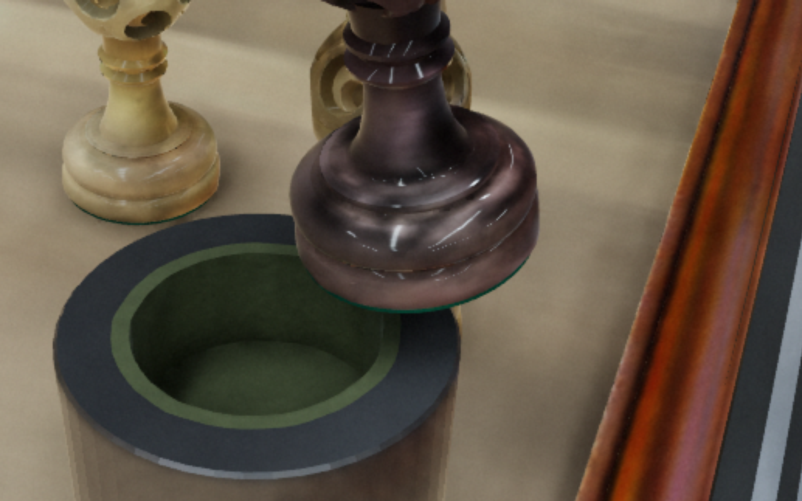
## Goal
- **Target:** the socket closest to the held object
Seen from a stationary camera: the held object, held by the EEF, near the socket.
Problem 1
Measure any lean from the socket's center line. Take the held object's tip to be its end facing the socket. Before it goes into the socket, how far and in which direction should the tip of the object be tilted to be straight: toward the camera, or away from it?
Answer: 1.8° toward the camera

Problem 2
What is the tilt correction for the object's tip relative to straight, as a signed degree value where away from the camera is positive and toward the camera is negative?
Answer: -1.8°

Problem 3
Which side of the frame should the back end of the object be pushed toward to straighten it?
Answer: Right

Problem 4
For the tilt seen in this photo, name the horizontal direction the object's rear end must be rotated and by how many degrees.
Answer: Right, 8.4°

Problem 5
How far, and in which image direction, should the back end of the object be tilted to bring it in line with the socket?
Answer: 8.4° to the right

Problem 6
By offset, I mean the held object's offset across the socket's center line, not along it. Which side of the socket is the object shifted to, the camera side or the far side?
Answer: The far side, 6.0 mm.

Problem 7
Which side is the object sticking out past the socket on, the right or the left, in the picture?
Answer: right

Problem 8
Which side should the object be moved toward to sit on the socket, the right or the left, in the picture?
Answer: left
